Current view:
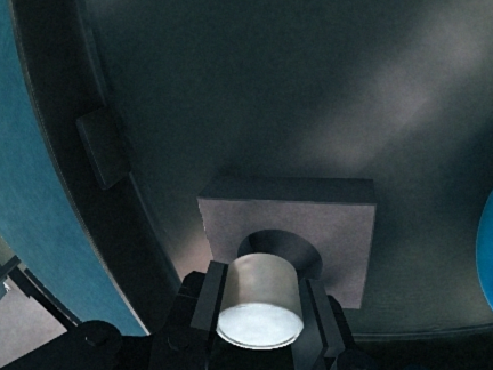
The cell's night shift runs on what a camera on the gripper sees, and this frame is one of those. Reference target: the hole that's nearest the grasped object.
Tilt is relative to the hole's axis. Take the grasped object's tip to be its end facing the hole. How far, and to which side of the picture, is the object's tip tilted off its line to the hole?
13° to the left
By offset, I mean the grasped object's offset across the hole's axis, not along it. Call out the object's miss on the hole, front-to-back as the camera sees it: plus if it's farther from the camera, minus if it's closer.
+4.5 mm
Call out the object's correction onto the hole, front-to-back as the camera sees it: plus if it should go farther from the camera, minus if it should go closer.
-4.5 mm
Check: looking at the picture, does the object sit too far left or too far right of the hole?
Too far left
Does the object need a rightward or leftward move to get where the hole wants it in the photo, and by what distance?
Rightward, 4.8 mm
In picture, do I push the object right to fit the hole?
Yes
